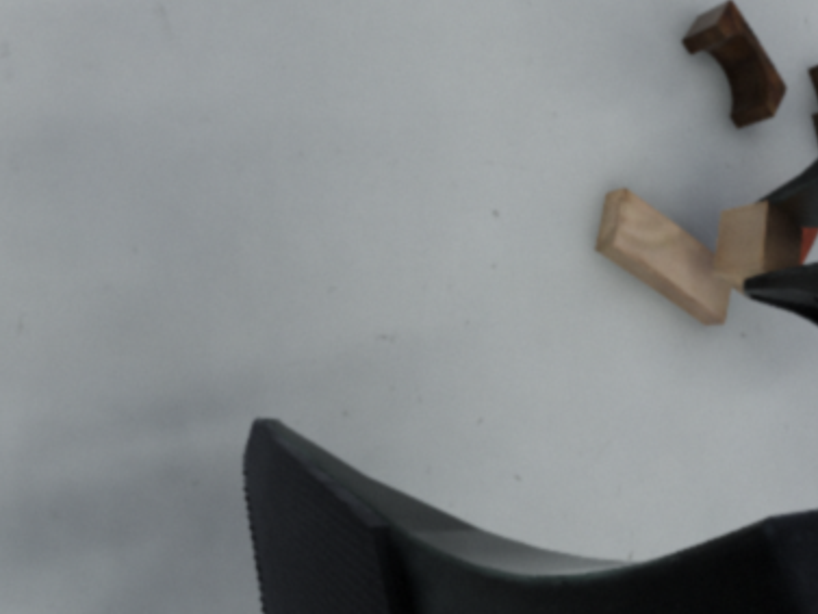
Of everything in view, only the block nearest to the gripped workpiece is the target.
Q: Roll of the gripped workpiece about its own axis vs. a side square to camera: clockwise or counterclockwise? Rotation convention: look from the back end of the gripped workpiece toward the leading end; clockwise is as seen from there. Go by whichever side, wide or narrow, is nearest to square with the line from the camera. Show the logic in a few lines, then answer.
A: Across its leading end, its midline runs from (730, 287) to (738, 224)
Square to the camera, that would run from (739, 289) to (729, 221)
So it's rolled about 28° clockwise
Answer: clockwise
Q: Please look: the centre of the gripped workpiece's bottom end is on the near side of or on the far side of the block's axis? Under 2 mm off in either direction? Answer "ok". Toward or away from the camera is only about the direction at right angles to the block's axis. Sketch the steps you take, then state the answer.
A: Leading end at (734, 255), block at (679, 258)
Gap along the axis ≈ 33.0 mm
Pushed straight on, it lands at (685, 263)
Its miss has a component of 5.3 px to the far side
Scale that way ≈ 1.23 px/mm
Offset = 5.3 / 1.23 = 4.3 mm
Answer: far side
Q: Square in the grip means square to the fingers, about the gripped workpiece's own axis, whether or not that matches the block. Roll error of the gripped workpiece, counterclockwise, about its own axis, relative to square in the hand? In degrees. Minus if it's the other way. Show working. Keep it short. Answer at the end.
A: Across its leading end, its midline runs from (730, 287) to (738, 224)
Square in the fingers, that would run from (731, 287) to (737, 223)
So it's rolled about 2° clockwise
Answer: -2
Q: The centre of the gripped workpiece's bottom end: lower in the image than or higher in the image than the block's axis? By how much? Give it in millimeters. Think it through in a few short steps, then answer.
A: Leading end at (734, 255), block at (679, 258)
Gap along the axis ≈ 33.0 mm
Pushed straight on, it lands at (685, 263)
Its miss has a component of 5.8 px toward the bottom of the picture
Scale that way ≈ 2.13 px/mm
Offset = 5.8 / 2.13 = 2.7 mm
Answer: 2.7 mm lower
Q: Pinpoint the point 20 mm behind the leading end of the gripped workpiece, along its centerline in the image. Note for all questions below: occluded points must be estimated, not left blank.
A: (766, 250)
